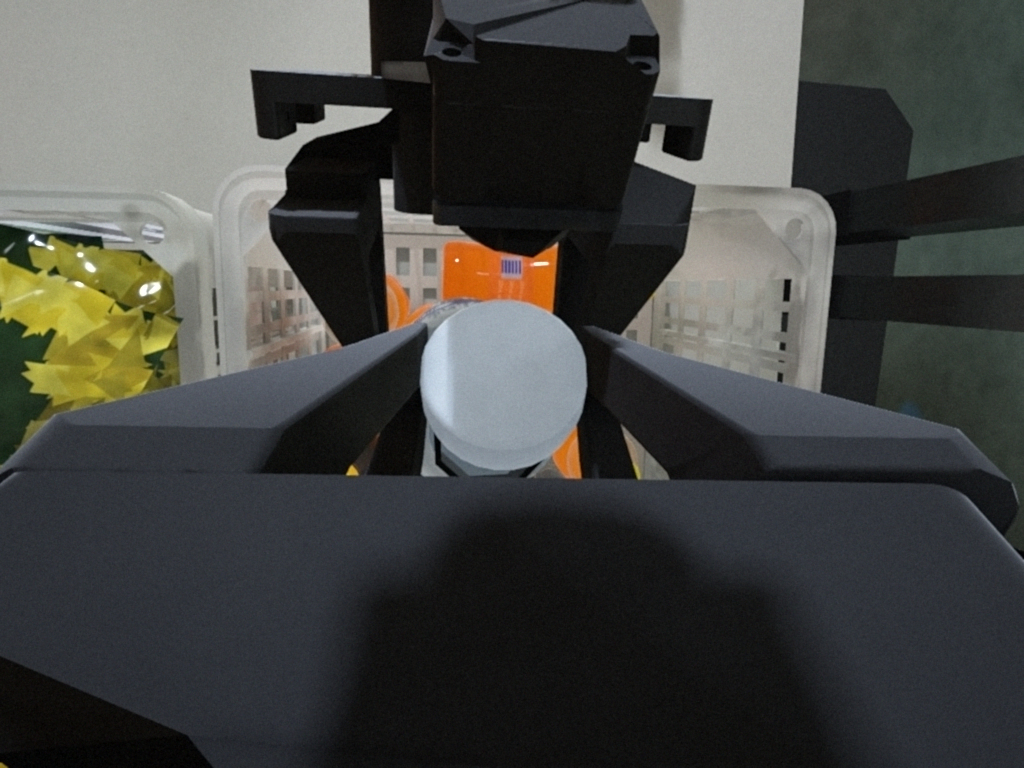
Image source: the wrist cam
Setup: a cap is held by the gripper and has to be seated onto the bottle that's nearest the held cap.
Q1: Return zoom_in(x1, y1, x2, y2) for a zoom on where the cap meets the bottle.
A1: zoom_in(330, 160, 670, 500)
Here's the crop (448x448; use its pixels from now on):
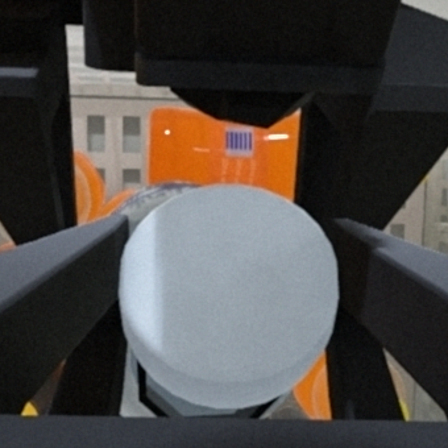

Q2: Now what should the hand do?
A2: Swing the cap's back end 4° to the right and 34° toward the bottom of the picture, pivoting on its leading end. Shift the cap 2 mm to the left and 11 mm toward the bottom of the picture. Then guide it straight on.

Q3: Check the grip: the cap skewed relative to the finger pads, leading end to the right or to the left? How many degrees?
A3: 0°
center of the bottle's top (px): (210, 367)
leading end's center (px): (227, 311)
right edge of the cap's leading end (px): (329, 306)
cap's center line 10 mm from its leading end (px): (229, 280)
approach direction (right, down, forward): [-0.12, -0.16, 0.98]
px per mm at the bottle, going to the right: 6.3
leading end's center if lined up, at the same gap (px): (216, 384)
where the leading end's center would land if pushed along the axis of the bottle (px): (220, 299)
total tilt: 35°
